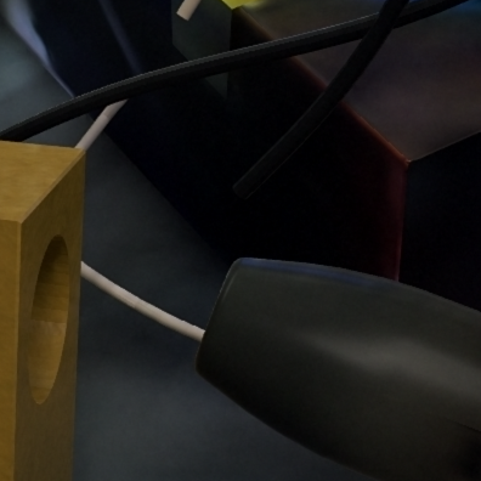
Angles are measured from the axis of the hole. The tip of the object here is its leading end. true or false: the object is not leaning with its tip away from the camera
true

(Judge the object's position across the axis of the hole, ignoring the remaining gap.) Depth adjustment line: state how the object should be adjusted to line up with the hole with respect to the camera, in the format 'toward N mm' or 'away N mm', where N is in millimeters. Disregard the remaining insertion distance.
away 6.2 mm

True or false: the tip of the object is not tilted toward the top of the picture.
False

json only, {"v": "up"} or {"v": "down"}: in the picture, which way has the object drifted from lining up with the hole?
{"v": "up"}

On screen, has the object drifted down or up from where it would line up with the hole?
Up
